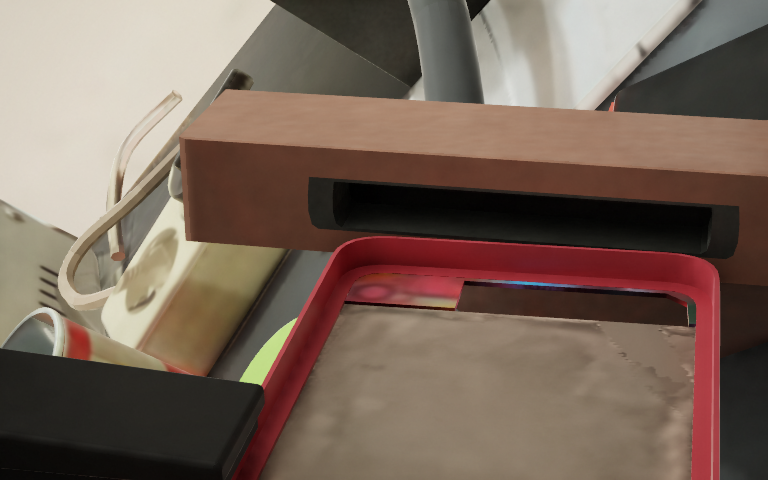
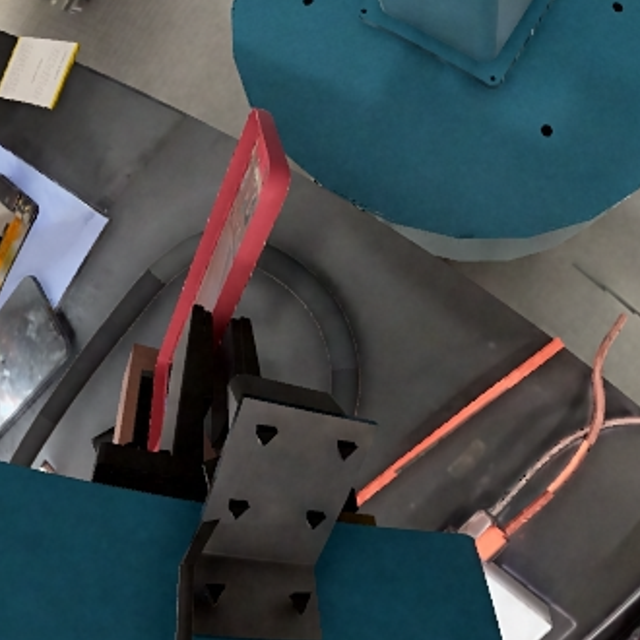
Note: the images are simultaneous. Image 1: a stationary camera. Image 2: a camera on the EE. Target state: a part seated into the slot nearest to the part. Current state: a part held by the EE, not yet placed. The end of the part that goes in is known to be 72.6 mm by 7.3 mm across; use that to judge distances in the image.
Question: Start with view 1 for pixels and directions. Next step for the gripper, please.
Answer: Move the part 0.004 m to the left and 0.003 m toward the viewer. Then slide it straight in.
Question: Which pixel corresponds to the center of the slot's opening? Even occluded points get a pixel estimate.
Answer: [517, 217]
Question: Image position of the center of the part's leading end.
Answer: [527, 260]
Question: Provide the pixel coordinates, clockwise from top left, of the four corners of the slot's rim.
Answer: [332, 181], [713, 207], [709, 254], [333, 226]
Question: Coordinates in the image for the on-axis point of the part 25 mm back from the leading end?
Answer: [511, 318]
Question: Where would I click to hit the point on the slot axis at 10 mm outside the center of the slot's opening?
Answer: [510, 237]
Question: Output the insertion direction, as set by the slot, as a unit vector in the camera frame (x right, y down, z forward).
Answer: [0.21, -0.39, 0.90]
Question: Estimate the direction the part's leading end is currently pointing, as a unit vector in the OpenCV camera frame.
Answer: [0.19, -0.40, 0.90]
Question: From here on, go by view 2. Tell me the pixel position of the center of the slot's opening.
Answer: [144, 430]
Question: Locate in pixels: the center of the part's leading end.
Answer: [157, 414]
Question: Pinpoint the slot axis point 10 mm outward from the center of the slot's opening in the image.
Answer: [148, 418]
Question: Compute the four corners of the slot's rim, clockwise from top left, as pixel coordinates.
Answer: [141, 375], [158, 379], [147, 494], [126, 490]
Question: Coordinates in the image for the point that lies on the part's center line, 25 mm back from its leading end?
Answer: [170, 381]
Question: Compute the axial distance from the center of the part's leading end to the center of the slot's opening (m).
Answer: 0.010 m
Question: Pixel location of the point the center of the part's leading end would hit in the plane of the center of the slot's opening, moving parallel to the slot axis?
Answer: [153, 427]
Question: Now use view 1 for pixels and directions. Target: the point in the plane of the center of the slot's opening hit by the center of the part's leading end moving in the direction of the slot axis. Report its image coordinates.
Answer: [533, 239]
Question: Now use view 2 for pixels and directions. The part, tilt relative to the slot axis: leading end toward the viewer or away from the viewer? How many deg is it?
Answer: toward, 1 degree
